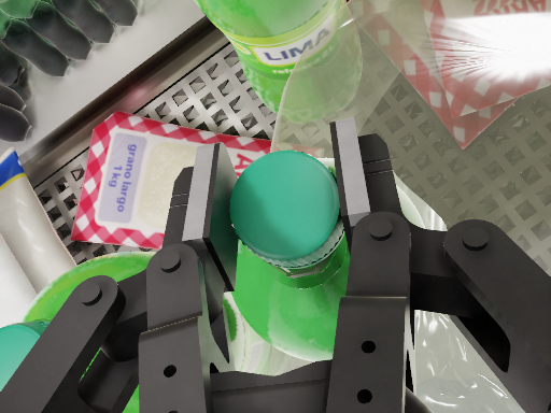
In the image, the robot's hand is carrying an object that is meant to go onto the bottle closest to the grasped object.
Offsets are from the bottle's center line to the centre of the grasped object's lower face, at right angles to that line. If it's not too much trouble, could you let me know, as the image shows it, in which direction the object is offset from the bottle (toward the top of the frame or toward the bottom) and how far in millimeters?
Toward the top of the frame, 3.5 mm

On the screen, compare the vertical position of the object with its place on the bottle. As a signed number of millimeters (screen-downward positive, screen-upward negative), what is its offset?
-3.5 mm

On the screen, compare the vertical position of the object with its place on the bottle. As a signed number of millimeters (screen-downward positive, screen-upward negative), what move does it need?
+3.5 mm

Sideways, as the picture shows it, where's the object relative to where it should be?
Too far right
